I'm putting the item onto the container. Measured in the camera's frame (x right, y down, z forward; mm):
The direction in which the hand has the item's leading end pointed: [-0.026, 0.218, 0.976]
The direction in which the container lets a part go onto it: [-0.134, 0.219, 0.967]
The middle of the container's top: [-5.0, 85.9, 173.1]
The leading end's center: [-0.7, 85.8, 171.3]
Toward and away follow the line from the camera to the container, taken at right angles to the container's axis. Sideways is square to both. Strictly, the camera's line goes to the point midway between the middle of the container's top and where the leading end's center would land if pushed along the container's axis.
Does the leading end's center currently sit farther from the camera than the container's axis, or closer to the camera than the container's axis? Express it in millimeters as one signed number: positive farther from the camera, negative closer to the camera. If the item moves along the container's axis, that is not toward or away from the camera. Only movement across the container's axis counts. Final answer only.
2

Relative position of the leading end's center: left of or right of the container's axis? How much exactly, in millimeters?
right, 4 mm

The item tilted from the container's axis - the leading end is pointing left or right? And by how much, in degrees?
right, 6°
